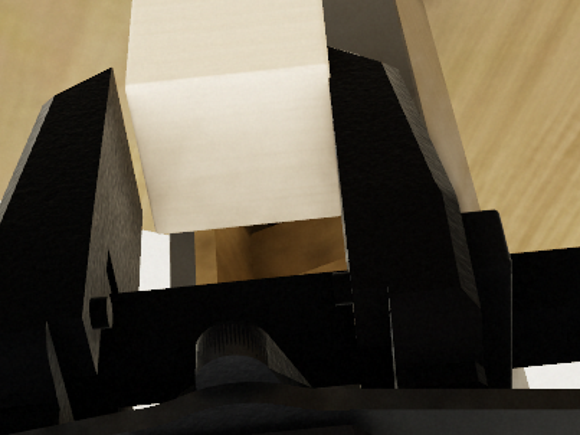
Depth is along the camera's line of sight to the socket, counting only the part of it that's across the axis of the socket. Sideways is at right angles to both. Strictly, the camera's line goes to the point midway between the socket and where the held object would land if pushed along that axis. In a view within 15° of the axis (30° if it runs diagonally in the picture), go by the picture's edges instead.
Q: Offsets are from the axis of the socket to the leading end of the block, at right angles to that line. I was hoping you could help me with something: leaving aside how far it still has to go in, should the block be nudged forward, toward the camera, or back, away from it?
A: back

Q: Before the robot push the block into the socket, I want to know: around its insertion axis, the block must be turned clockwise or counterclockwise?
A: Counterclockwise

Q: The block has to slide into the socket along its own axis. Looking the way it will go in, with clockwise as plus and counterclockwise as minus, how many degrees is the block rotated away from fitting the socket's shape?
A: +2.0°

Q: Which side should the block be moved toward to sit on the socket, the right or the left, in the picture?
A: right

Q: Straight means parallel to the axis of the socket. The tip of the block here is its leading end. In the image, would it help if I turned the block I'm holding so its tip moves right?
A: Yes

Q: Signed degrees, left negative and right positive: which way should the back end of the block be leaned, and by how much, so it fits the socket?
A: -16.9°
